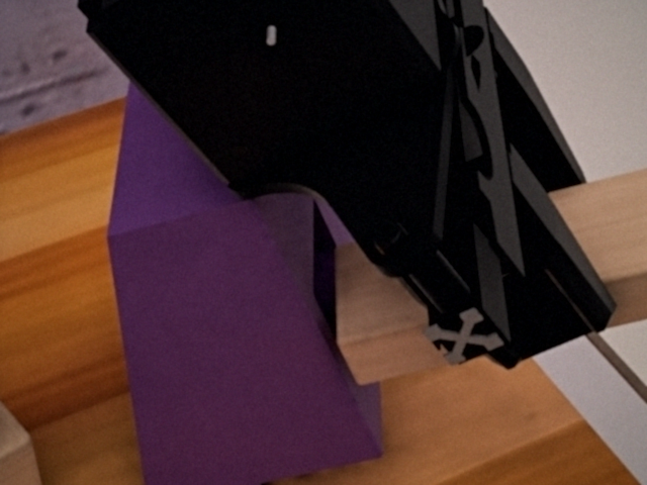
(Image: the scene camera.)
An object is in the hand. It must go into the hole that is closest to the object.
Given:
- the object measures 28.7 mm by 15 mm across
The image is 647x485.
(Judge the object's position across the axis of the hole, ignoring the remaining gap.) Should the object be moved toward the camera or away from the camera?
away from the camera
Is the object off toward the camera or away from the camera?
toward the camera
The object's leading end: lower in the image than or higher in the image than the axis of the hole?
Lower
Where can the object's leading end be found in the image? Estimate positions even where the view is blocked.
(345, 315)
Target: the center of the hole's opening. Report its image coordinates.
(325, 269)
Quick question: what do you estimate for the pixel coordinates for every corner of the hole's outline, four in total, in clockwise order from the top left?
(313, 196), (337, 246), (338, 345), (313, 294)
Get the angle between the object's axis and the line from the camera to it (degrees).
78 degrees
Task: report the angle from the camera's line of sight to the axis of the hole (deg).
77 degrees
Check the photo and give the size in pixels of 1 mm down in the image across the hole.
4.6
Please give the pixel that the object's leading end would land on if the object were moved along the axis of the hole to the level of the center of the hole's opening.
(330, 318)
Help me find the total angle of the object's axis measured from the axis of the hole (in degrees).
1 degree
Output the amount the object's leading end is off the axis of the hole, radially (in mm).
12.6 mm
